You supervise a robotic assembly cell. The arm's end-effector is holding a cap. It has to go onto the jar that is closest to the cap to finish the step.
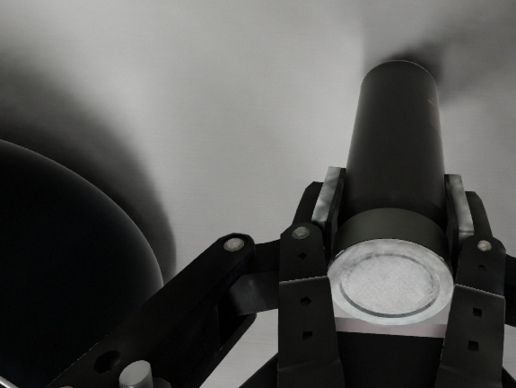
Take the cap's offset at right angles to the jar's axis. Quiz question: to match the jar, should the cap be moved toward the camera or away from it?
Toward it
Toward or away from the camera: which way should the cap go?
Toward the camera
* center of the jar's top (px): (392, 233)
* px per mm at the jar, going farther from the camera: 2.0
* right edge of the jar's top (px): (451, 236)
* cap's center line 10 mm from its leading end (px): (389, 278)
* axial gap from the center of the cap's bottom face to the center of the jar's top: 4.5 mm
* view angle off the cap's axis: 51 deg
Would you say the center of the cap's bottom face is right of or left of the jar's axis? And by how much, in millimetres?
left, 0.3 mm
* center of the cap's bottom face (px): (391, 251)
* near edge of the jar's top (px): (394, 189)
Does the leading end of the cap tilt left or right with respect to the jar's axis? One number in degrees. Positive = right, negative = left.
0
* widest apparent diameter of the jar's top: 117 px
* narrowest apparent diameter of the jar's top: 82 px
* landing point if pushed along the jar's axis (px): (391, 240)
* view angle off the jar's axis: 50 deg
